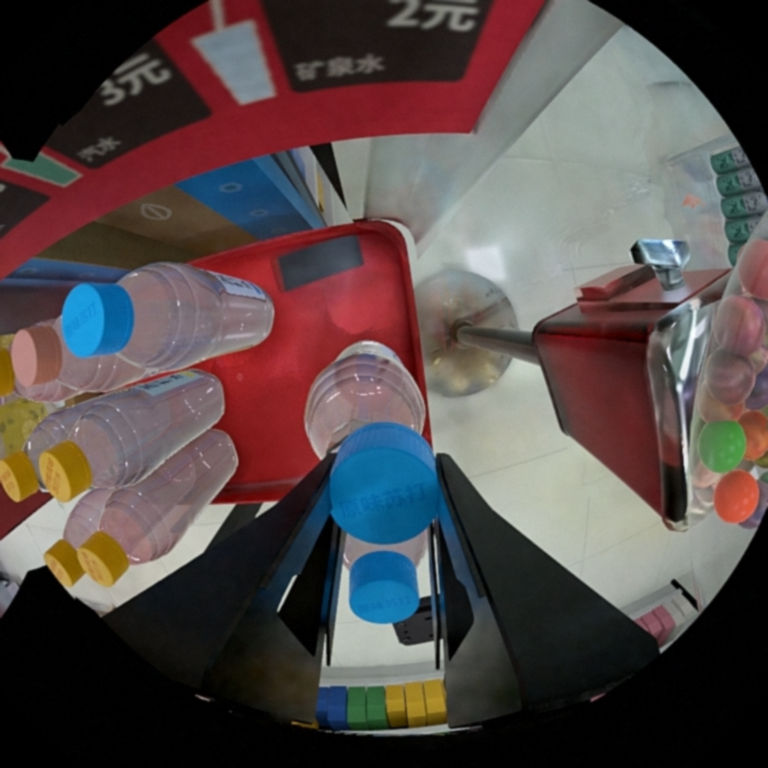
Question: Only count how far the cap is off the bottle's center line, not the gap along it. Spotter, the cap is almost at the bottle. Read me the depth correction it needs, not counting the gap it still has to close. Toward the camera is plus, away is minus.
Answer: -3.5 mm
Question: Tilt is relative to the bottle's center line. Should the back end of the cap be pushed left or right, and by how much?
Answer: Right, 4°
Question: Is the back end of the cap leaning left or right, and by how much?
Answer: Left, 4°
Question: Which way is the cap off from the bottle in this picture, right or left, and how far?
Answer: Right, 8.0 mm
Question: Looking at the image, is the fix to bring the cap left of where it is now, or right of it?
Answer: The fix is to bring it left.
